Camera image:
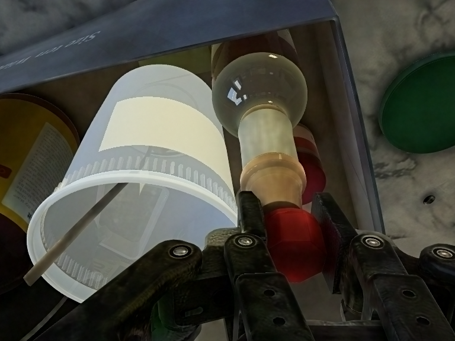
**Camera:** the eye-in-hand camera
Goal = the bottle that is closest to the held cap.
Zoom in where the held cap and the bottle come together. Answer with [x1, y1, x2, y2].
[230, 150, 360, 280]
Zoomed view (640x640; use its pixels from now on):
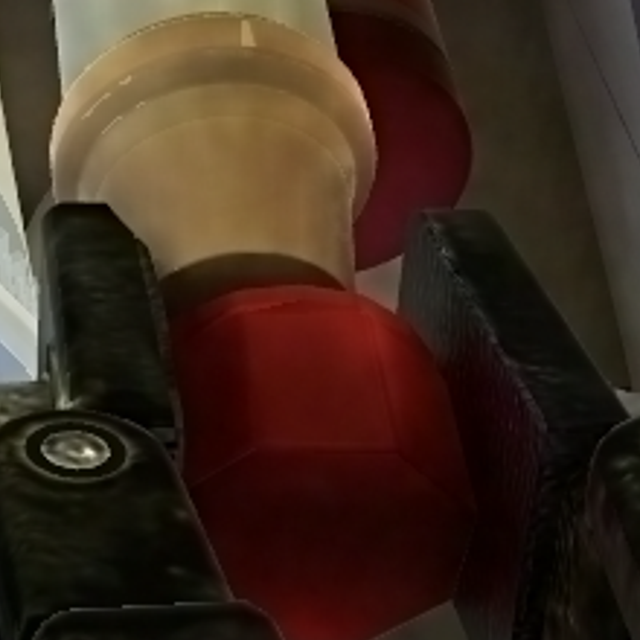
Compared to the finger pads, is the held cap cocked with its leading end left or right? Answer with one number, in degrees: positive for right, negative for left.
0
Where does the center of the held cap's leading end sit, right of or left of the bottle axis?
Right
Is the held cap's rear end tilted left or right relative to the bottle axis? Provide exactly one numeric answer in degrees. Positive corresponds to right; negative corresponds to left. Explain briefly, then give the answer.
Leading end at (278,395)
10 mm back along its center line: (295,501)
If it were straight, that would be at (296,499)
The difference has a component of 1.4 px left
At about 14.1 px/mm, that's 1.4 / 14.1 = 0.1 mm
Its rear end leans asin(0.1 / 10) = 1° that way, so its leading end points right
Answer: -1
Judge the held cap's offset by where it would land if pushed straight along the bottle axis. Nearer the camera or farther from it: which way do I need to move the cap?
Nearer the camera.
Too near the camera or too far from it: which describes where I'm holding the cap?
Too far from it.
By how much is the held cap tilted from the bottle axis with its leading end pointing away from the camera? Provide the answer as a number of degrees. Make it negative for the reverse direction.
-1
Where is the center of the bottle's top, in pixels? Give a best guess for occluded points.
(240,337)
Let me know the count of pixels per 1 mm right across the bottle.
13.5
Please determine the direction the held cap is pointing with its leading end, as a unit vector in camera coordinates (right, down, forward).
[-0.02, -0.65, 0.76]
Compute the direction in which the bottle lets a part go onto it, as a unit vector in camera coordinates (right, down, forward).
[-0.03, -0.64, 0.77]
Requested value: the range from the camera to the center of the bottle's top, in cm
15.9 cm
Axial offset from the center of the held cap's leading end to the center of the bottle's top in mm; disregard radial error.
1.9 mm
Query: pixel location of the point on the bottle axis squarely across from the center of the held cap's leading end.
(243,356)
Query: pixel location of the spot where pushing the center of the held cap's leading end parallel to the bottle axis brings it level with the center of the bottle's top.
(274,377)
